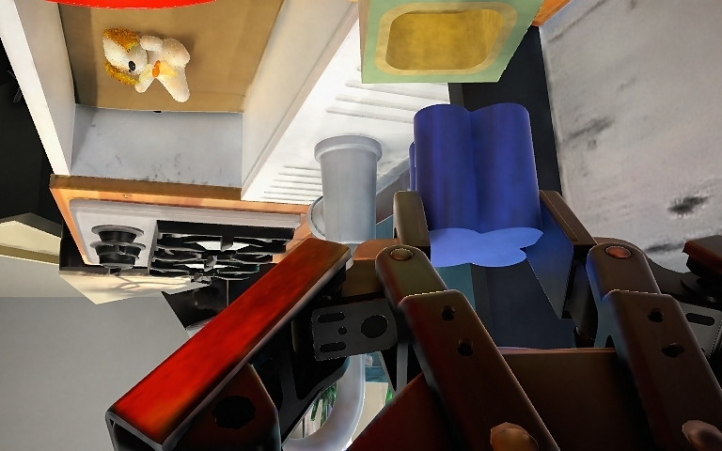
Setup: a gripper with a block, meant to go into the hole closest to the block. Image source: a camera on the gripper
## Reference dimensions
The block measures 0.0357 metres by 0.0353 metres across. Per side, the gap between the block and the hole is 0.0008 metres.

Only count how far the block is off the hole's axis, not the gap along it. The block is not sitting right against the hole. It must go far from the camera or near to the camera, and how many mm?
Far from the camera, by 2 mm.
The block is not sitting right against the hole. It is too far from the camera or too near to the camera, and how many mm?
Too near to the camera, by 2 mm.
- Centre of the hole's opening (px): (441, 42)
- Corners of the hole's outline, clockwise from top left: (393, 9), (511, 9), (481, 69), (383, 70)
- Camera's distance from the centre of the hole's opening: 20.5 cm
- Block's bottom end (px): (465, 134)
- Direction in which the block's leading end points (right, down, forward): [0.00, -0.93, 0.37]
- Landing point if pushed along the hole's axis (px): (457, 37)
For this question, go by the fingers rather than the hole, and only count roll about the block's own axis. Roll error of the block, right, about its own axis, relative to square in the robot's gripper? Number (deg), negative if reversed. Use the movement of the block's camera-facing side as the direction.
1
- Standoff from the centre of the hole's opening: 0.035 m
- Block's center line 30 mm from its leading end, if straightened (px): (473, 224)
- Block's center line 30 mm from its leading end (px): (472, 219)
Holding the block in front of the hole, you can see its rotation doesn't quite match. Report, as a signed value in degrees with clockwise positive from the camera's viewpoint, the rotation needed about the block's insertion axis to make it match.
+3 degrees
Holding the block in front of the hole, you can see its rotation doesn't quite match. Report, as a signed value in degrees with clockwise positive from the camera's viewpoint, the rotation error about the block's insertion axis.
-3 degrees
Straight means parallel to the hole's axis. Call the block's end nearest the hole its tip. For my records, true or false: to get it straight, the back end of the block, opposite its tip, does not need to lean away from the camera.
False
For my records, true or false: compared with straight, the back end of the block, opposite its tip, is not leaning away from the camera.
True
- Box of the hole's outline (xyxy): [383, 9, 511, 70]
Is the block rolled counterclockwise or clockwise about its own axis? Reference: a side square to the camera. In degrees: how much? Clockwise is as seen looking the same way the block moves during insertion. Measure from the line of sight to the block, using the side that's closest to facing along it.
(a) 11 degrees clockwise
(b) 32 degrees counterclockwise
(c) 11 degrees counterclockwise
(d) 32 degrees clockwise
a
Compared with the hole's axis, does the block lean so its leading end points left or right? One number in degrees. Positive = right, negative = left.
0
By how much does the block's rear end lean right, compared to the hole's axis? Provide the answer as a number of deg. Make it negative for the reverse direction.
0
